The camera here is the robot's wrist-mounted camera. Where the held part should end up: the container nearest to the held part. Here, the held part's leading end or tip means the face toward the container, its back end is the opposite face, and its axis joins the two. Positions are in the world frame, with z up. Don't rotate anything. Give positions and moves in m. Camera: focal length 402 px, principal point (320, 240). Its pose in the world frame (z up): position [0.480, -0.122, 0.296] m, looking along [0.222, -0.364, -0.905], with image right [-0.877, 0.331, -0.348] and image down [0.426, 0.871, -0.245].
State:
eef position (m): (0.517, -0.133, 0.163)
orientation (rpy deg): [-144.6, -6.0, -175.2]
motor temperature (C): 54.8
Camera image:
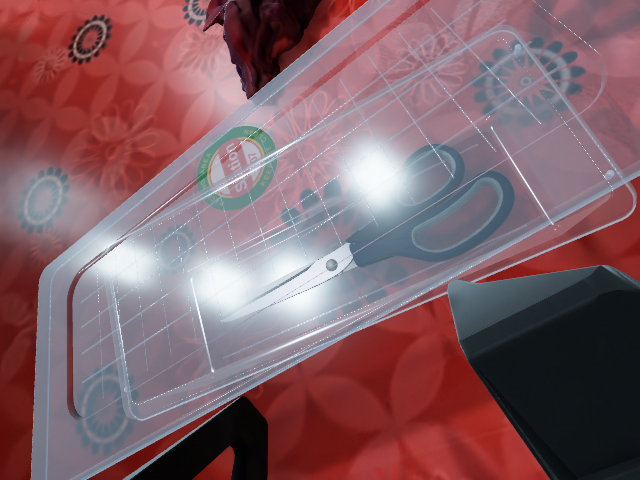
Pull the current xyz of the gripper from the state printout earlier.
(0.517, -0.133, 0.163)

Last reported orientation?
[-144.6, -6.0, -175.2]

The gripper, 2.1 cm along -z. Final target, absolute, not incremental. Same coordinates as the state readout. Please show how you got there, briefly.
Now at (0.517, -0.133, 0.163)
Move by (0.000, 0.000, -0.021)
x: 0.517 + 0.000 = 0.517
y: -0.133 + 0.000 = -0.133
z: 0.163 - 0.021 = 0.142
So: (0.517, -0.133, 0.142)
